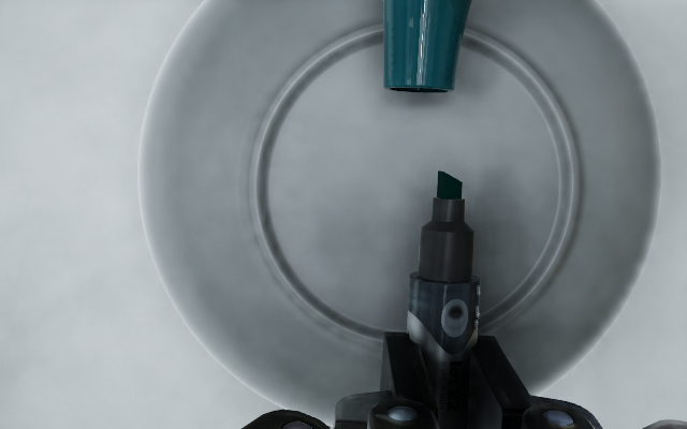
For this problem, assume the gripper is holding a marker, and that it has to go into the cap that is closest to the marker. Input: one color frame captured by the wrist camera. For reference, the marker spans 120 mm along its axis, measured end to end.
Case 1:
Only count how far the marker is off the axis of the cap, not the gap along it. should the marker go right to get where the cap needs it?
no
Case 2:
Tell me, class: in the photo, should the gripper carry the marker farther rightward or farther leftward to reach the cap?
It should carry it farther leftward.
